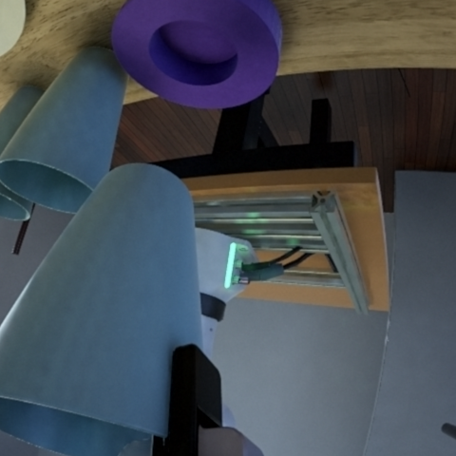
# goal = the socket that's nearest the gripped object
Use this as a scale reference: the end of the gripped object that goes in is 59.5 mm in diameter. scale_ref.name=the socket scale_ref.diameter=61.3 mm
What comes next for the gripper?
Tilt the gripped object's rear end 27° away from the camera, pivoting on its leading end. Shift the gripped object 6.2 mm towards the camera. Then slide it straight in.
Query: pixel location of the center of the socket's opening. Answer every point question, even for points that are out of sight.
[192, 55]
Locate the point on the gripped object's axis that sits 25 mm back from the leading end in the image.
[135, 234]
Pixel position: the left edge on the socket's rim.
[148, 42]
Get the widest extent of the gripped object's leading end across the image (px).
96
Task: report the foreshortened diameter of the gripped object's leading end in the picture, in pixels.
72
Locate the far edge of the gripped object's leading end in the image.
[135, 233]
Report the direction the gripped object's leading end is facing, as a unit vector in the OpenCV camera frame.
[0.11, -0.75, 0.65]
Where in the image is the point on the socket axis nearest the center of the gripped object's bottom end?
[146, 197]
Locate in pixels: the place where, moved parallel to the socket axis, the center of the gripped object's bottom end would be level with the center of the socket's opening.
[189, 61]
